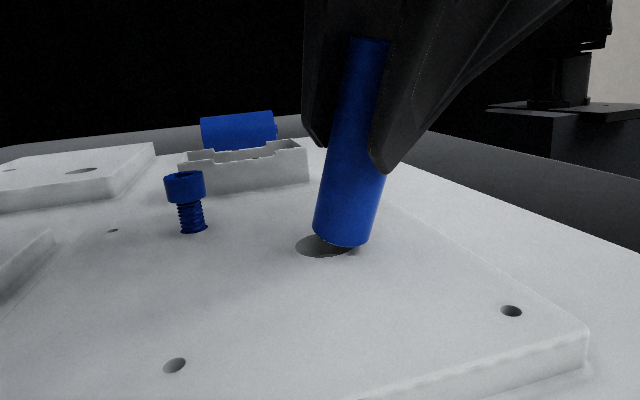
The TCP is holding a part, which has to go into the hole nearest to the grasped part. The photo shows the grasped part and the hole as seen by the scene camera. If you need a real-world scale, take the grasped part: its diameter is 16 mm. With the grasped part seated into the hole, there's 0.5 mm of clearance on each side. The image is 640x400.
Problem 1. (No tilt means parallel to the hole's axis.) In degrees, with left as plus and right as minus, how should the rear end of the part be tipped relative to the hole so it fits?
+16°
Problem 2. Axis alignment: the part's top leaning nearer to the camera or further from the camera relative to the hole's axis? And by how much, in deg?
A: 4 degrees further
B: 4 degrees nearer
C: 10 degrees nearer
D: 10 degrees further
C
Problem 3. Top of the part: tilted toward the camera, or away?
Toward
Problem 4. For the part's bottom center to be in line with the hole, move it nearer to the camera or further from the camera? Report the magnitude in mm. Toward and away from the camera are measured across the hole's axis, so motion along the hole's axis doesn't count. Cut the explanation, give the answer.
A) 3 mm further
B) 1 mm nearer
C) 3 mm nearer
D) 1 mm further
A
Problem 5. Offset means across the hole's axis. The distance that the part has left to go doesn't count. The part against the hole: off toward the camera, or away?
toward the camera
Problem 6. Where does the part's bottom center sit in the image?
[340, 231]
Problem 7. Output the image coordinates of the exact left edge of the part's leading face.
[311, 226]
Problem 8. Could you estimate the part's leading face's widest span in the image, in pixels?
59 px
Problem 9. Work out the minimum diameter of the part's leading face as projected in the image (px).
30 px
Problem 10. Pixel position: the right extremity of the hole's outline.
[355, 240]
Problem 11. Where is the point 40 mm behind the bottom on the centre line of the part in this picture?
[376, 83]
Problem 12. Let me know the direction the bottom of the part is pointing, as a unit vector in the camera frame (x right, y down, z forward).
[-0.18, 0.88, 0.44]
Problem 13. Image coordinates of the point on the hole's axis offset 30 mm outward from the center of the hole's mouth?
[315, 138]
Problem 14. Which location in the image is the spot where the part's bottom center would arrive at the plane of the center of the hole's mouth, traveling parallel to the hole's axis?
[341, 246]
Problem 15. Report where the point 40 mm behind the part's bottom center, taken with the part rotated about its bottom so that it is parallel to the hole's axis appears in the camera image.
[328, 78]
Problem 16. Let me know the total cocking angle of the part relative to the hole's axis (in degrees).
18 degrees
